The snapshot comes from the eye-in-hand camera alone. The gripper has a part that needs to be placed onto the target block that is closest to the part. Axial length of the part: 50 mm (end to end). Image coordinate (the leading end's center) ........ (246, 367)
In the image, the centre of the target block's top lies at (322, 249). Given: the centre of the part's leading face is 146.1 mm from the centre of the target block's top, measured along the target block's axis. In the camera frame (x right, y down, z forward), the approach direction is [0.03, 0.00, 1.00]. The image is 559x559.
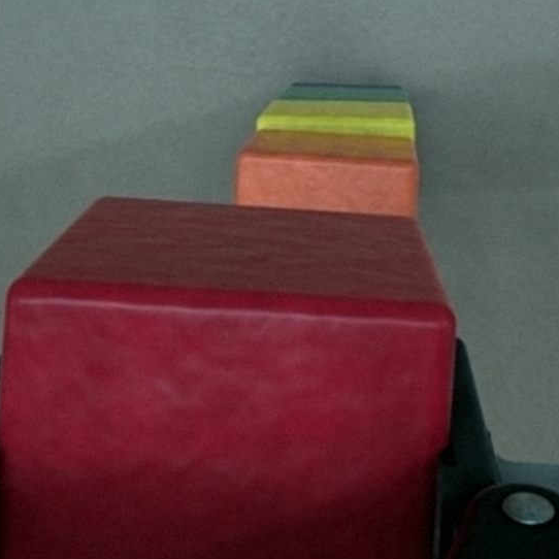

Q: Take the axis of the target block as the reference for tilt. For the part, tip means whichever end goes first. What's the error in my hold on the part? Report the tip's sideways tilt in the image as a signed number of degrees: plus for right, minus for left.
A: -3°
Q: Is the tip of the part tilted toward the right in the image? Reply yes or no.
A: no
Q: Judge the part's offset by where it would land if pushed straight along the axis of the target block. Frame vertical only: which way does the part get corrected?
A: Toward the bottom
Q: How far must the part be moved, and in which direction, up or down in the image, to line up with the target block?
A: 16.6 mm down
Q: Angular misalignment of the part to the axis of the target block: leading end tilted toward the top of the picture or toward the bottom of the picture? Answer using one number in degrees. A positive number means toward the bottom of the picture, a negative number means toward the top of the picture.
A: 0
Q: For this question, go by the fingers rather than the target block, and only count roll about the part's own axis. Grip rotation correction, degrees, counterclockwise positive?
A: +2°
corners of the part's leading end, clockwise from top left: (95, 193), (420, 215), (397, 540), (72, 521)
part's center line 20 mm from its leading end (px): (236, 419)
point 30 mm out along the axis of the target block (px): (315, 278)
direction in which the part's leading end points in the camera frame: [-0.02, -0.01, 1.00]
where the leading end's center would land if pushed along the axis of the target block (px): (310, 188)
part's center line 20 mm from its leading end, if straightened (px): (228, 418)
